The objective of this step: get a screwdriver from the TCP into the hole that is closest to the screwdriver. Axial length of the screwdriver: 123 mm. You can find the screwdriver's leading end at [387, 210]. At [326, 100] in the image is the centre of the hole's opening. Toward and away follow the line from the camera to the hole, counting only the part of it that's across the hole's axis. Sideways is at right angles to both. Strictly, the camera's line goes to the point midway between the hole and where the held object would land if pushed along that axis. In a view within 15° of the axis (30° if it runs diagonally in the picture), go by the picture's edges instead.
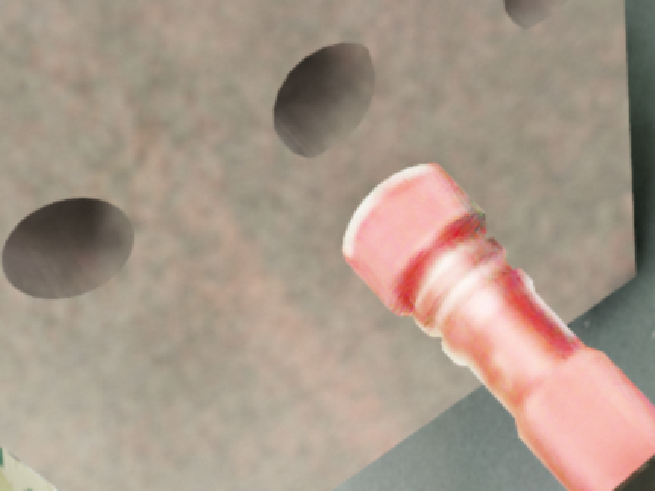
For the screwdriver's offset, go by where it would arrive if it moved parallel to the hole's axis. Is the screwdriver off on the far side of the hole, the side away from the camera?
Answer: No
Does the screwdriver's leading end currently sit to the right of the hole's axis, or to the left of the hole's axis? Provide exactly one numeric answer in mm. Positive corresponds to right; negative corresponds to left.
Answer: -4
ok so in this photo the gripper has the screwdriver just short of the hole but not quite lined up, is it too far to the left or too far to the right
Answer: too far to the left
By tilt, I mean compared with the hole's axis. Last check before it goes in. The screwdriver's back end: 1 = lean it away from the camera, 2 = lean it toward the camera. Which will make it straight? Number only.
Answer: 2
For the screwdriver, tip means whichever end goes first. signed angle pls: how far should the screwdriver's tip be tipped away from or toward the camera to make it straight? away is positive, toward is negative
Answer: +11°
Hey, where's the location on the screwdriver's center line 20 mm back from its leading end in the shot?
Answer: [498, 332]
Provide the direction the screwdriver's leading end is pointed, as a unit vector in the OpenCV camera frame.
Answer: [-0.66, -0.70, 0.27]
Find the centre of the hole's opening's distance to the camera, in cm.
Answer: 13.8 cm
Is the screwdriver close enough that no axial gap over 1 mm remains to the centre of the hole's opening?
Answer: no
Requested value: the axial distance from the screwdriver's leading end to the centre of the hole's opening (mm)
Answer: 23
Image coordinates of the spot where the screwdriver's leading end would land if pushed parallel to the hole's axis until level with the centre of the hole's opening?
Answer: [287, 100]
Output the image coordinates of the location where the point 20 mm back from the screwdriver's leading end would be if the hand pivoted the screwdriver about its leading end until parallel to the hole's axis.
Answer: [487, 321]
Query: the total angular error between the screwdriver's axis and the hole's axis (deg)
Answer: 11
